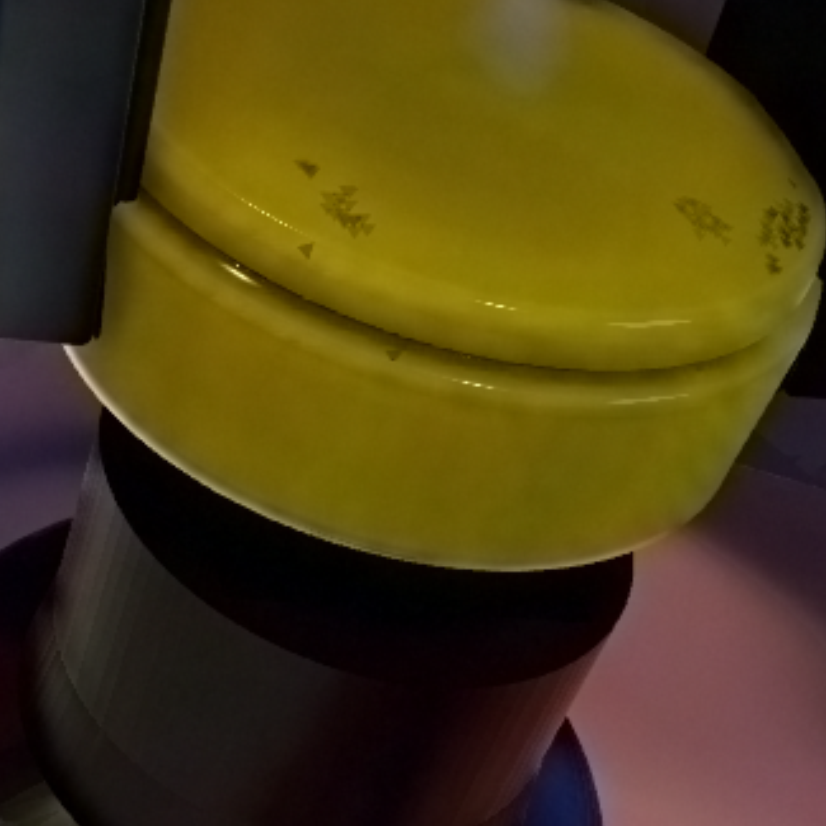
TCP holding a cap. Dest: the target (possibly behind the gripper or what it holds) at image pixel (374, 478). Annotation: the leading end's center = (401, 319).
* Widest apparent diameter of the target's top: 565 px
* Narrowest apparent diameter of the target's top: 339 px
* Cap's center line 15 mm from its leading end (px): (477, 86)
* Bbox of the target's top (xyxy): [100, 309, 635, 687]
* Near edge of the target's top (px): (305, 660)
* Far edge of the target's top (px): (426, 340)
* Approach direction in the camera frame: [-0.30, 0.76, 0.58]
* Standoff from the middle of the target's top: 7.6 mm
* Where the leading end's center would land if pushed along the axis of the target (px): (362, 421)
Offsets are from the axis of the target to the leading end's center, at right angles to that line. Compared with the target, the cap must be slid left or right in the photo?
Right
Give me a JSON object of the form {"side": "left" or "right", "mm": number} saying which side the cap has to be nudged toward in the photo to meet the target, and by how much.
{"side": "right", "mm": 1.9}
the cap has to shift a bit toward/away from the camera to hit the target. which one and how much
toward, 4.8 mm
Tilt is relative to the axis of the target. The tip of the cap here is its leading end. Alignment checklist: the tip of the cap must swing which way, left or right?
left
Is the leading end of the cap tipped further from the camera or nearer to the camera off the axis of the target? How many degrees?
Further, 1.9 degrees
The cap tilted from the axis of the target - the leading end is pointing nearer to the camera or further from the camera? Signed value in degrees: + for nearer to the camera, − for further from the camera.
-1.9
